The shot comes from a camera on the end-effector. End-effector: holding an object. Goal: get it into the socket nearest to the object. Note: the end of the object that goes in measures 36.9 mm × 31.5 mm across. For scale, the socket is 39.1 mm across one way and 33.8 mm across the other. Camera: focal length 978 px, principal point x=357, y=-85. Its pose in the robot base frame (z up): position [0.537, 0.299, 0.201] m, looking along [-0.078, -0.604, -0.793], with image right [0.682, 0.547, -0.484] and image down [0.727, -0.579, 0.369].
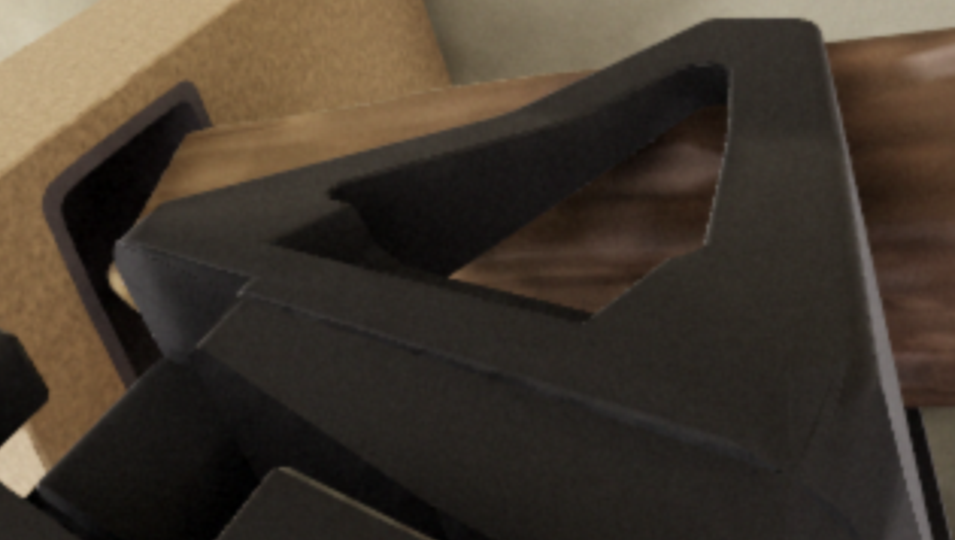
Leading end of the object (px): x=202, y=263
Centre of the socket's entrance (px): x=168, y=239
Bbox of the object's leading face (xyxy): [96, 126, 287, 407]
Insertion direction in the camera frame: [-0.81, 0.15, 0.57]
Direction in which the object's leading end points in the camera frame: [-0.82, 0.23, 0.52]
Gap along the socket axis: 6.3 mm
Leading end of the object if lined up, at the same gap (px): x=193, y=241
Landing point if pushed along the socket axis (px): x=176, y=261
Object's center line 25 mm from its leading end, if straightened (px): x=317, y=270

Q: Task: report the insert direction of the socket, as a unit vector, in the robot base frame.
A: [-0.49, -0.87, 0.00]

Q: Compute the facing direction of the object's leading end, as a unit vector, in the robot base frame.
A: [-0.43, -0.90, 0.07]

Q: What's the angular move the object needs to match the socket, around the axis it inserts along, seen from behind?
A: 18 degrees clockwise

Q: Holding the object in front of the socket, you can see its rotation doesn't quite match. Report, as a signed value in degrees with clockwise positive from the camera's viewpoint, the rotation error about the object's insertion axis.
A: -18 degrees

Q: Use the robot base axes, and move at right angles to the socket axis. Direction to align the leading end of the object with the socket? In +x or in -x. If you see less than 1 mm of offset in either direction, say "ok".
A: -x

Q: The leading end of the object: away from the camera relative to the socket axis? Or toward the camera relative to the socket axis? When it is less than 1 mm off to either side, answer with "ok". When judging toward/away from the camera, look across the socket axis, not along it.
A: Away

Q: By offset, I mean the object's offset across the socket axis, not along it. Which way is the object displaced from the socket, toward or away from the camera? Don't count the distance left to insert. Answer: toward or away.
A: away

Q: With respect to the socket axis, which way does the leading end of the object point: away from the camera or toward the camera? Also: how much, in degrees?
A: Toward, 1°

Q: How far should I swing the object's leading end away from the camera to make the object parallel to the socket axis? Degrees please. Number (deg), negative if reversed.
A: 1

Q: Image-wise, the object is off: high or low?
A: Low

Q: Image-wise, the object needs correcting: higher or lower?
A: Higher

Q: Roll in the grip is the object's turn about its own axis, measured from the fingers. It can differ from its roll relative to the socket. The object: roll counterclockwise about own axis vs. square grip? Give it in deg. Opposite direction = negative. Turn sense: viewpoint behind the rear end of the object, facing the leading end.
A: 13

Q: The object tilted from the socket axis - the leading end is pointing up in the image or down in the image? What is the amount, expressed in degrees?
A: Down, 5°

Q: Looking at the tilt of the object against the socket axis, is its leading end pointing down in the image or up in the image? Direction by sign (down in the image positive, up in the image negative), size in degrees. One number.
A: 5
